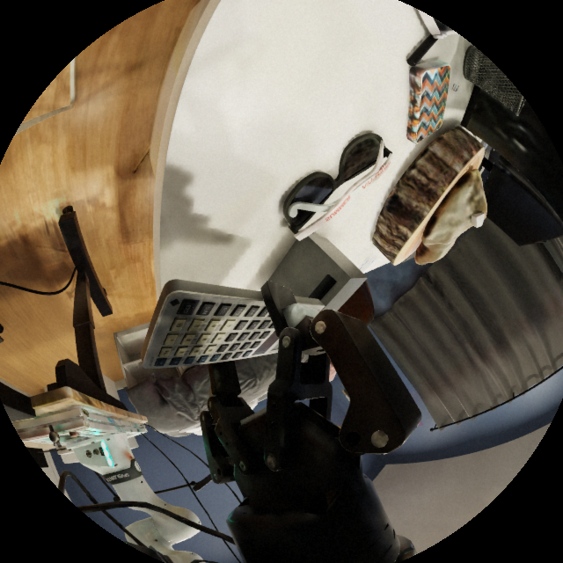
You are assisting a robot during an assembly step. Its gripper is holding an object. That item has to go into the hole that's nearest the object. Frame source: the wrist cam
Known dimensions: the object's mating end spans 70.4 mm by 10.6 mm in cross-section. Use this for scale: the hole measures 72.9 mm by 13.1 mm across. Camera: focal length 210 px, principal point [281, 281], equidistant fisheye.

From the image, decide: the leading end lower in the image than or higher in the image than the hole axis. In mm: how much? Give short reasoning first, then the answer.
Leading end at [297, 327], hole at [311, 301]
Gap along the axis ≈ 36.2 mm
Pushed straight in, it lands at [316, 320]
Its miss has a component of 19.5 px down in the image
Scale that way ≈ 0.92 px/mm
Offset = 19.5 / 0.92 = 21.2 mm
Answer: 21.2 mm lower
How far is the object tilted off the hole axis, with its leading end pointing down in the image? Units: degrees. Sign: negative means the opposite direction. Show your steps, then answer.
Leading end at [297, 327]
50 mm back along its center line: [260, 330]
If it were straight, that would be at [259, 340]
The difference has a component of 9.5 px up in the image
At about 1.3 px/mm, that's 9.5 / 1.3 = 7.3 mm
Its rear end leans asin(7.3 / 50) = 8° that way, so its leading end points down in the image
Answer: 8
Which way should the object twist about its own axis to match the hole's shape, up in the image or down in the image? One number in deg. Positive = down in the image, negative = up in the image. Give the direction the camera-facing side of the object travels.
1
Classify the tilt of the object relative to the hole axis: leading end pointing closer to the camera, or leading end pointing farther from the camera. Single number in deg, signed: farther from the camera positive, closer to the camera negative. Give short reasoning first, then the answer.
Leading end at [297, 327]
50 mm back along its center line: [260, 330]
If it were straight, that would be at [259, 340]
The difference has a component of 2.3 px closer to the camera
At about 0.89 px/mm, that's 2.3 / 0.89 = 2.6 mm
Its rear end leans asin(2.6 / 50) = 3° that way, so its leading end points farther from the camera
Answer: 3
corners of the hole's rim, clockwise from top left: [328, 272], [336, 281], [296, 326], [289, 318]
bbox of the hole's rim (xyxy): [289, 272, 336, 326]
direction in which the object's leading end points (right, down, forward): [0.62, 0.13, 0.77]
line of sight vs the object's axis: 34°
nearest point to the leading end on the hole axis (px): [292, 305]
